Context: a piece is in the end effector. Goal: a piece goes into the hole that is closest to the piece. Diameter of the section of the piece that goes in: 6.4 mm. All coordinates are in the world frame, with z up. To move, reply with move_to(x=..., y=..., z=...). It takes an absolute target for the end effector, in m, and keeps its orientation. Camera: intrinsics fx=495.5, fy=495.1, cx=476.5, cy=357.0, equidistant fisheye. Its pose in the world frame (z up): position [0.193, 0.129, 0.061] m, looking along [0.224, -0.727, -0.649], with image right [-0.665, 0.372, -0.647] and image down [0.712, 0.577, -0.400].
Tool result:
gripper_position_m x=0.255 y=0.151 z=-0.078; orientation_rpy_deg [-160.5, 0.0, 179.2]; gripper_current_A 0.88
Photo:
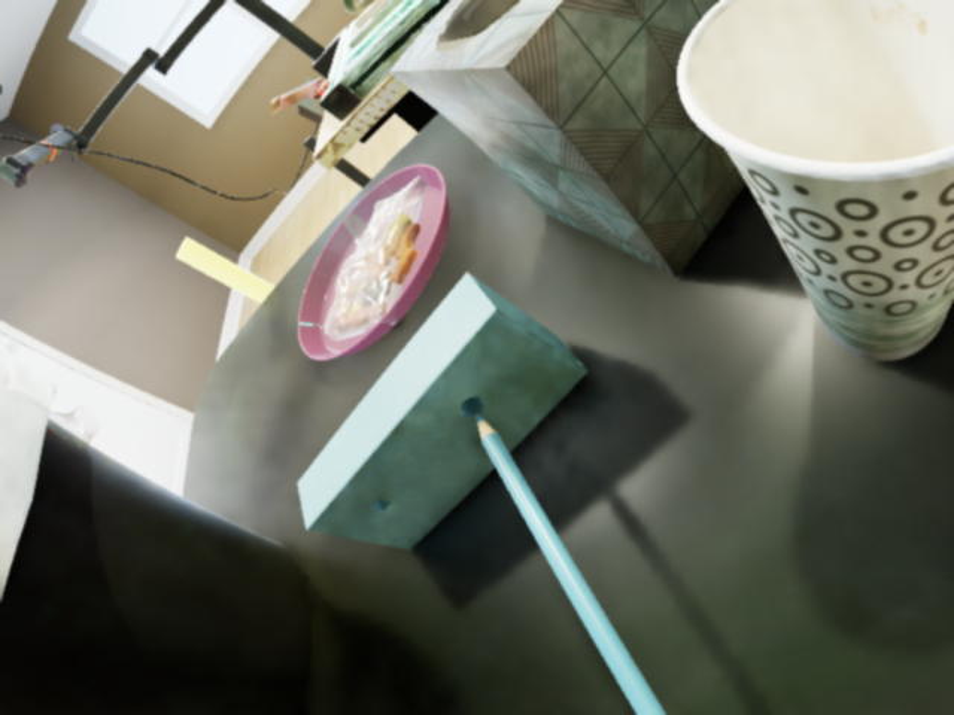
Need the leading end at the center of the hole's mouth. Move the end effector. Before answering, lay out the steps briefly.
Now at x=0.255 y=0.151 z=-0.078
Move by x=0.001 y=-0.007 z=-0.003
x: 0.255 + 0.001 = 0.256
y: 0.151 - 0.007 = 0.144
z: -0.078 - 0.003 = -0.081
So: move_to(x=0.256, y=0.144, z=-0.081)
